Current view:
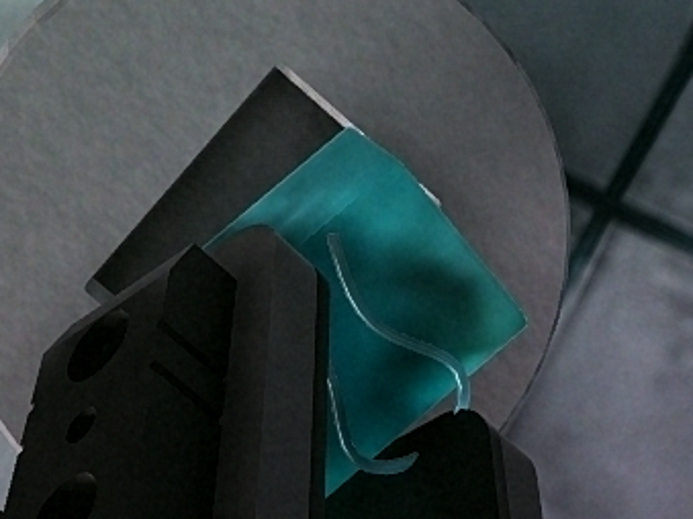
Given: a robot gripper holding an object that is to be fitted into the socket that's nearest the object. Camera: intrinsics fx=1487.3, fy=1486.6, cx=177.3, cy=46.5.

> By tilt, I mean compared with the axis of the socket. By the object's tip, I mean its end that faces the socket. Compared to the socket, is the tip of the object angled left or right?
Left.
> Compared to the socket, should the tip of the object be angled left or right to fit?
Right.
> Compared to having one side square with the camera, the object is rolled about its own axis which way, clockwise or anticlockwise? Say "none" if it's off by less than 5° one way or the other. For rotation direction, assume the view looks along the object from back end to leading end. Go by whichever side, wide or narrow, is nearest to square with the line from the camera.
none
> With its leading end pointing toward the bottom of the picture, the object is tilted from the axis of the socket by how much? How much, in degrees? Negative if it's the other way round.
-7
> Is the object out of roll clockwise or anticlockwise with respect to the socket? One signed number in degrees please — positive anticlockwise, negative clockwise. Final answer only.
-10
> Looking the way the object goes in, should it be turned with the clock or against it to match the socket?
Against it
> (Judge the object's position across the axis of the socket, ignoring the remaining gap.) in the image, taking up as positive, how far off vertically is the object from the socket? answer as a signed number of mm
-2 mm
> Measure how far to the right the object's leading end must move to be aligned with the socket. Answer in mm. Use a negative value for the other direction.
-1
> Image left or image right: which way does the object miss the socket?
Image right
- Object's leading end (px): [292, 281]
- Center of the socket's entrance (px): [264, 245]
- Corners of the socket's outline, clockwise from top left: [279, 59], [443, 204], [249, 429], [81, 288]
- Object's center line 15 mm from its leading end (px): [343, 337]
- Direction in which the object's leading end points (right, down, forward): [-0.23, -0.19, 0.95]
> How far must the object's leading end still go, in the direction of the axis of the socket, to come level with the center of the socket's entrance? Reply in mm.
Unclear from nearly end-on: about 0 to 14 mm. A look from the side would help.
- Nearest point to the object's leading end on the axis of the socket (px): [280, 264]
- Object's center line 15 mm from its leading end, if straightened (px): [324, 317]
